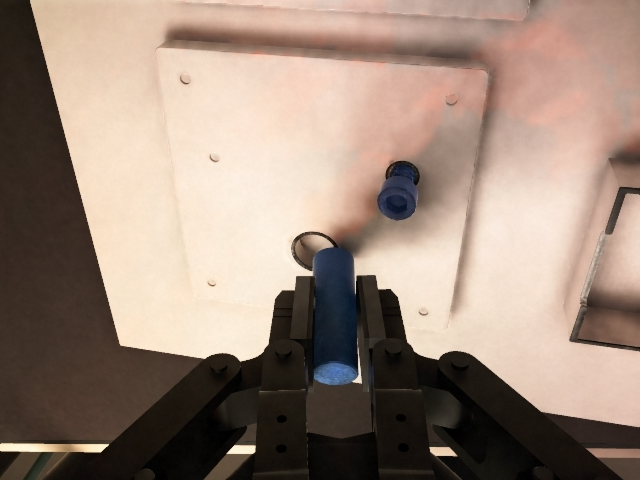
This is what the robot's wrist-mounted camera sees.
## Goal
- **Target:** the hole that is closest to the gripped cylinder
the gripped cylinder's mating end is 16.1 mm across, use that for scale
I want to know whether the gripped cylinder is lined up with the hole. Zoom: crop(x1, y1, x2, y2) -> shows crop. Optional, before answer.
crop(210, 210, 430, 430)
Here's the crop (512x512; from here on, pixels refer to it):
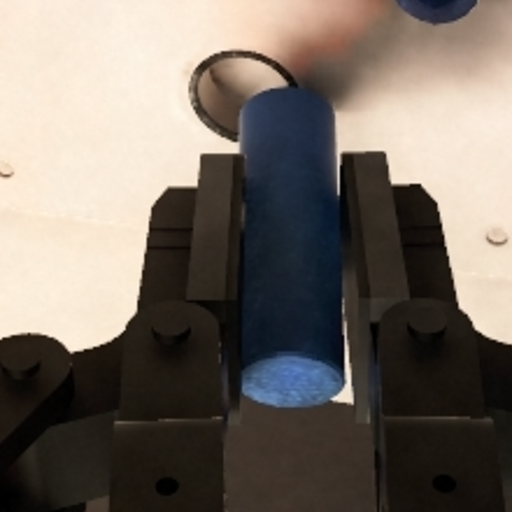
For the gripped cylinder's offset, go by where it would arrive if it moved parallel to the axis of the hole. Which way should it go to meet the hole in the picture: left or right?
Left
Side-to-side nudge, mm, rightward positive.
-7.7 mm
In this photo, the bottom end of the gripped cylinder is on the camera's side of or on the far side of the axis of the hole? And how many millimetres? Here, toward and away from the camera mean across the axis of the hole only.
camera's side, 3.6 mm
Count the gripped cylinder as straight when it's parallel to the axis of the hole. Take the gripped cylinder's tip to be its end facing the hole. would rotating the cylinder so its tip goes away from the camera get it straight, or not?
yes
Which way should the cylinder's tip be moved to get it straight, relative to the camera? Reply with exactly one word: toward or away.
away
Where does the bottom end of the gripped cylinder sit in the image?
(287, 116)
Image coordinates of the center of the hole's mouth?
(245, 98)
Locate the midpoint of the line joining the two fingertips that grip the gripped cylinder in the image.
(294, 228)
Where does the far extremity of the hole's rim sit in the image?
(233, 134)
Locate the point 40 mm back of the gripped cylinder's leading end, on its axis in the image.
(289, 326)
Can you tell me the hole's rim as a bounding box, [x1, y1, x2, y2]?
[197, 57, 293, 137]
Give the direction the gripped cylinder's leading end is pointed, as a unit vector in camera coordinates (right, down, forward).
[0.01, -0.74, 0.67]
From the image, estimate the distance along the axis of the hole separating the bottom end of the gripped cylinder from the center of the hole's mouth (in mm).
5.7 mm
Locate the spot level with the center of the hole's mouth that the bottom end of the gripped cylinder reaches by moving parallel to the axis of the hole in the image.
(293, 96)
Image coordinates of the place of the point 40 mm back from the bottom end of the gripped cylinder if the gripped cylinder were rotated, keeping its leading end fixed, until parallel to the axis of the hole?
(235, 281)
